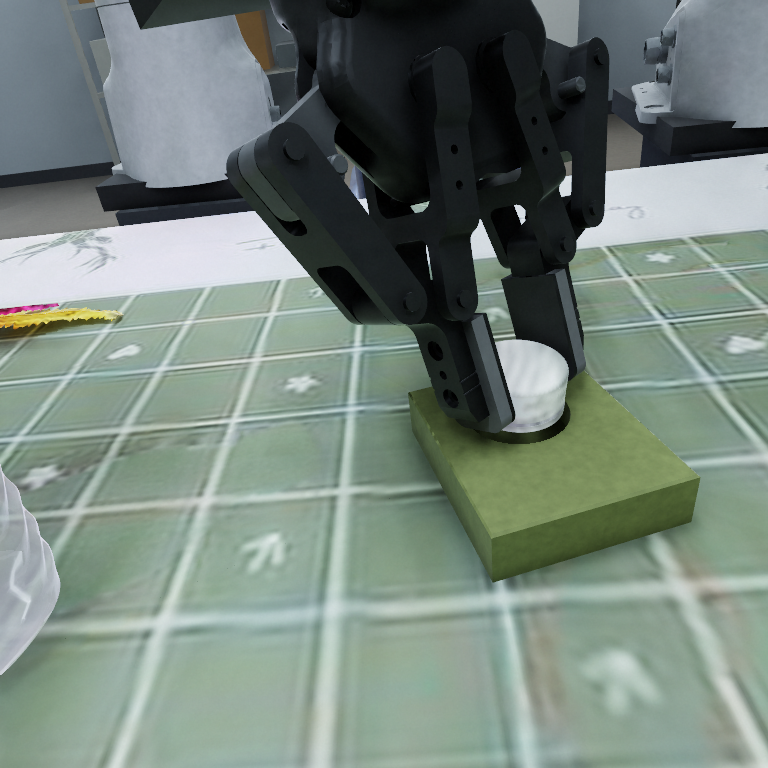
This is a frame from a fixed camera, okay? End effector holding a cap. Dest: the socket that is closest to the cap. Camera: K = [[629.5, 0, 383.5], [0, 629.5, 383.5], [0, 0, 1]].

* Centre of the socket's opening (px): (517, 412)
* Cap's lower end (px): (516, 402)
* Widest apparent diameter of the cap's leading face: 94 px
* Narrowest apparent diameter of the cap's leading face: 57 px
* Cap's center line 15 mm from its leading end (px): (519, 366)
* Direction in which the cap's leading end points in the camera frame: [0.06, 0.80, 0.60]
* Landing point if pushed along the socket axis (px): (516, 412)
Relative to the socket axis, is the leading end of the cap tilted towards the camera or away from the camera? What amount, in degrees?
Away, 4°
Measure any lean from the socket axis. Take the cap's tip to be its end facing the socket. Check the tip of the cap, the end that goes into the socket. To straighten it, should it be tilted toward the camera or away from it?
Toward the camera
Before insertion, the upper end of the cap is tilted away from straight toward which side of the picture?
Right
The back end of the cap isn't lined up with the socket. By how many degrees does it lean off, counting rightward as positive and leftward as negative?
+4°
